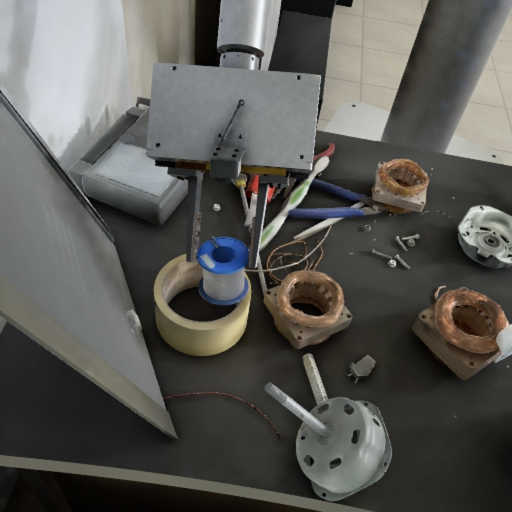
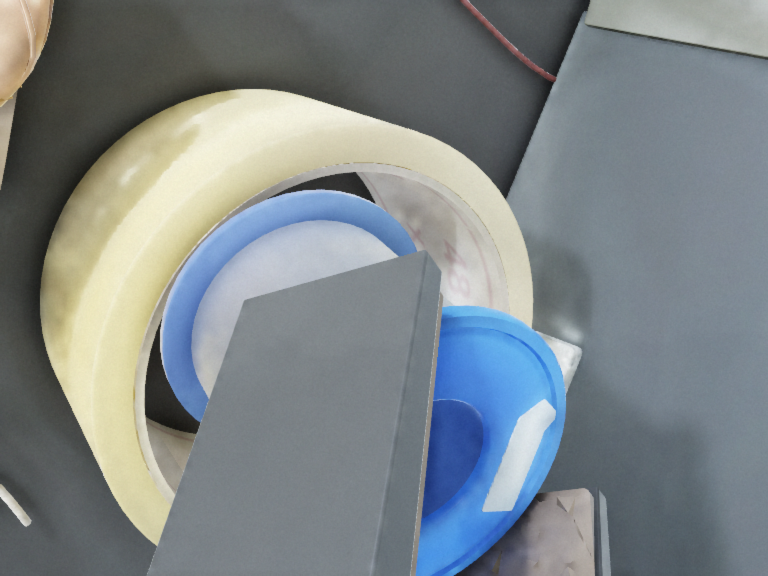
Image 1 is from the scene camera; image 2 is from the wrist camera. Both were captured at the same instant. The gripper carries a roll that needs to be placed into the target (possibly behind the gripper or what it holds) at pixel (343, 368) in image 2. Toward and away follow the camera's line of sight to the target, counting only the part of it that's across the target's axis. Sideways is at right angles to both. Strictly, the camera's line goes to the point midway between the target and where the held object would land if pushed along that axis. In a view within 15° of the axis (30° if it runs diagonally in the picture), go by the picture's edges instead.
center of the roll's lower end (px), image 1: (223, 286)
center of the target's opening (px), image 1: (203, 288)
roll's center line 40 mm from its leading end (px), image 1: (223, 257)
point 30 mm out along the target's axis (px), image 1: (204, 269)
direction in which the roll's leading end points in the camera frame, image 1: [-0.03, 0.73, 0.68]
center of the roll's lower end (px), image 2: (298, 319)
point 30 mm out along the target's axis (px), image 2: (423, 438)
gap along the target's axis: 8 mm
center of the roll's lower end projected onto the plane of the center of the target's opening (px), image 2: (281, 305)
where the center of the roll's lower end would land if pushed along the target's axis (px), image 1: (223, 291)

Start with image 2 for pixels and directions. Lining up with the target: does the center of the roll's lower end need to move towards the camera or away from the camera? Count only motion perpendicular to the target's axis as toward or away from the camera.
away

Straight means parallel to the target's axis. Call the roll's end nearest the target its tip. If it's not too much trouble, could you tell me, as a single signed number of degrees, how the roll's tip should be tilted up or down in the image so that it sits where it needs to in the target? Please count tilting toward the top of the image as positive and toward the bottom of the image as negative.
-6°
